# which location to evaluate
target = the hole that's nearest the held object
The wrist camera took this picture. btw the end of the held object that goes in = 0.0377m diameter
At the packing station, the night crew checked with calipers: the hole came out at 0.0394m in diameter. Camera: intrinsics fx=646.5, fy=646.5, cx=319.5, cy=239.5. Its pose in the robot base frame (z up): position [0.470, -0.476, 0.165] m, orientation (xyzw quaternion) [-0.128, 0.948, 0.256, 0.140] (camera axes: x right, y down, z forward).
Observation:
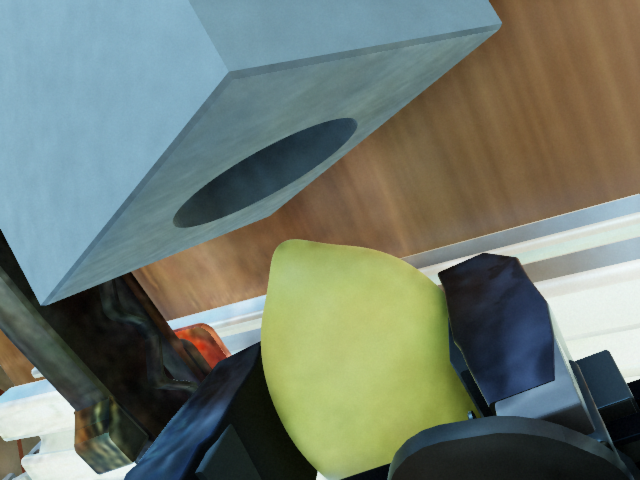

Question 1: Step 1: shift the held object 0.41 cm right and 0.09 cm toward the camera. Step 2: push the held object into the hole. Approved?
No. Tilt the held object's tail end 7 degrees left and 9 degrees toward the camera, pivoting on its leading end. Then make that move, and slide it straight in.

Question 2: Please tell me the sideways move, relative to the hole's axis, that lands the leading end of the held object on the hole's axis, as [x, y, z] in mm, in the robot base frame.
[-2.8, -2.7, -1.5]

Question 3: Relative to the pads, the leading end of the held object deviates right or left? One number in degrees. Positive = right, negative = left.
-8

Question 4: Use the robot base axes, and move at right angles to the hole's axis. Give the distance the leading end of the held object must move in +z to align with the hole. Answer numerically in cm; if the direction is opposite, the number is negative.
-0.15

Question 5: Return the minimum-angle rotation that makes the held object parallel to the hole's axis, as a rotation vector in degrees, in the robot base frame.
[7, 9, 0]

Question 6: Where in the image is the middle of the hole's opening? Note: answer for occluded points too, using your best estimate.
x=267, y=175

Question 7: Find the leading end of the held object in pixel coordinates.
x=281, y=243

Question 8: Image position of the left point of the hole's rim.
x=175, y=226

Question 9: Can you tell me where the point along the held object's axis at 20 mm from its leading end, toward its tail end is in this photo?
x=342, y=327

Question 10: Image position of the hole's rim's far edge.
x=275, y=192

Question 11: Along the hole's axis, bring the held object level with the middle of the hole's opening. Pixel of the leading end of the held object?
x=249, y=186

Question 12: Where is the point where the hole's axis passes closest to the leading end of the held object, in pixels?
x=299, y=232

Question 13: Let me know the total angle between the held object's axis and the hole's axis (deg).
12
